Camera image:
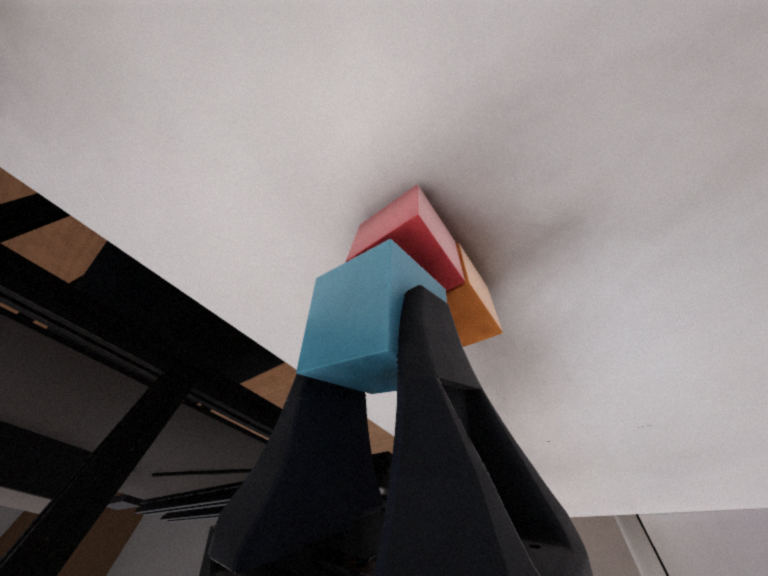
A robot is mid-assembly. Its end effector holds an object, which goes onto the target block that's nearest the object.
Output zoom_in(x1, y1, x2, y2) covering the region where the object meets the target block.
zoom_in(200, 140, 510, 450)
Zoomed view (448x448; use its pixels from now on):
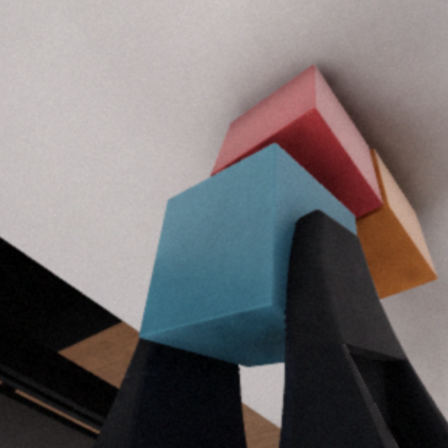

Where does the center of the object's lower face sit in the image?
(263, 206)

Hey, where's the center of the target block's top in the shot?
(296, 191)

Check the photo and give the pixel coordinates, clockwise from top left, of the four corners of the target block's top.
(207, 176), (315, 106), (384, 206), (282, 254)

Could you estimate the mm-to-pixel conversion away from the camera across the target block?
2.6

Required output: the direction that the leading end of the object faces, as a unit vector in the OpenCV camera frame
[0.04, -0.85, 0.53]

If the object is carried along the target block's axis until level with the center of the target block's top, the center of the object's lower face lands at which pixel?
(266, 187)

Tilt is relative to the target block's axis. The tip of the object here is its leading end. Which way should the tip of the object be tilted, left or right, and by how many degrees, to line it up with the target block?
Right, 4 degrees

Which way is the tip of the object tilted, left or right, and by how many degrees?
Left, 4 degrees

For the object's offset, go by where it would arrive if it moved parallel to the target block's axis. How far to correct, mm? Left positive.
-9.6 mm

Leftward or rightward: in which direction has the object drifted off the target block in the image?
Leftward

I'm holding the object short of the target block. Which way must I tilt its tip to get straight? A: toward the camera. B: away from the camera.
B

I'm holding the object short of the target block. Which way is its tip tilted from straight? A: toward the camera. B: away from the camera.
A

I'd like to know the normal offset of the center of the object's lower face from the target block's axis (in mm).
9.6

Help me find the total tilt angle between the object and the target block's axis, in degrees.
20
